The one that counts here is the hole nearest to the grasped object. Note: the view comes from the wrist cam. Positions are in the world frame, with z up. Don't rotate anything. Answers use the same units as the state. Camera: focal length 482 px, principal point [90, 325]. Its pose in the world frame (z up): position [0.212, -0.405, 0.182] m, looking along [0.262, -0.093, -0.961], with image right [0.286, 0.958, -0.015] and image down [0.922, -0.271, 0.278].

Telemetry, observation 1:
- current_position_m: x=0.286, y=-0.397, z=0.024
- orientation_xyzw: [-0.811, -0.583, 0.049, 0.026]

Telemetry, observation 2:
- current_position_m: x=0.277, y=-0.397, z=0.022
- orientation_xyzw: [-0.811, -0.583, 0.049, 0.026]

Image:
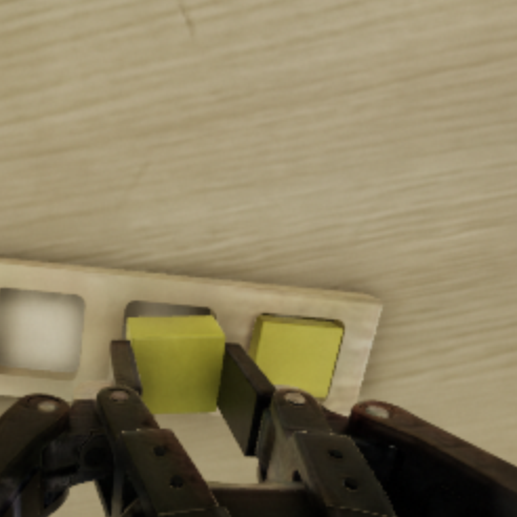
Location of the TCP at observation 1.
x=0.286, y=-0.397, z=0.024

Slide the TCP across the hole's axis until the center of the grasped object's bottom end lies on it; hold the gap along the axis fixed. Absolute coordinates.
x=0.280, y=-0.397, z=0.022
